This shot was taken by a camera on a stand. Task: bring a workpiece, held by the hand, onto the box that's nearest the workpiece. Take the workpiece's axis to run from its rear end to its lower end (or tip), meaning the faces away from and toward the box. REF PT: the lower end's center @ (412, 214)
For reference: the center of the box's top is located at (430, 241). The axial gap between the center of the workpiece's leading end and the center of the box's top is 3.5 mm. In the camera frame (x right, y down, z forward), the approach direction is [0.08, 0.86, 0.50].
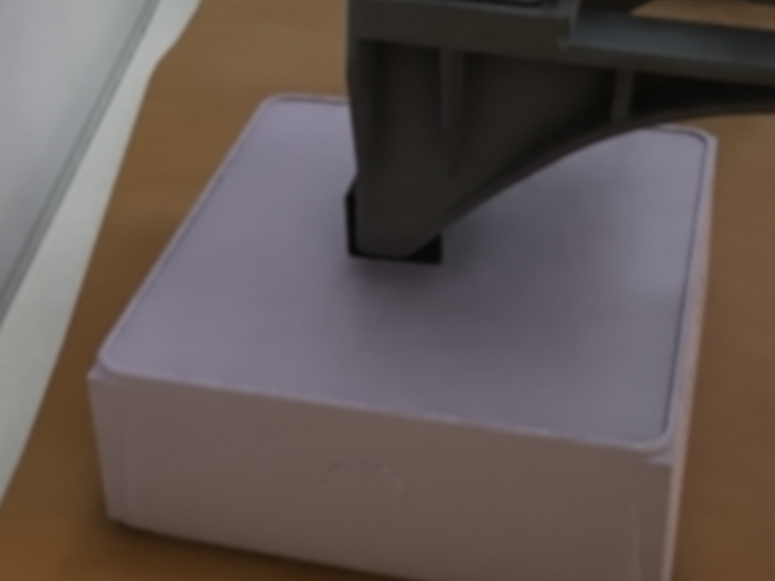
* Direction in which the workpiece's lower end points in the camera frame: [0.09, 0.86, 0.50]

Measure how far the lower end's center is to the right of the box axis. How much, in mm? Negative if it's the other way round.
-4.7

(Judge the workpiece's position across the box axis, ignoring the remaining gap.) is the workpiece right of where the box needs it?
no
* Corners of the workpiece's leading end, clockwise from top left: (387, 166), (475, 173), (442, 269), (345, 259)
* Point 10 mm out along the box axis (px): (430, 209)
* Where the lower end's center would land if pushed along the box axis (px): (413, 225)

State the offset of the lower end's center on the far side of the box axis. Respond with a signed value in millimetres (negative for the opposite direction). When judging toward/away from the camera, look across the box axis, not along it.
8.1

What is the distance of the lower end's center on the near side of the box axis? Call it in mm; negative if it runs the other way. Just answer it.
-8.1
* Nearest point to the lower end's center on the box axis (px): (430, 230)

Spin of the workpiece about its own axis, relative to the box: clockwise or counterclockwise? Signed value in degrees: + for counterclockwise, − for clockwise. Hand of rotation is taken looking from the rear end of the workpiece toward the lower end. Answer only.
1
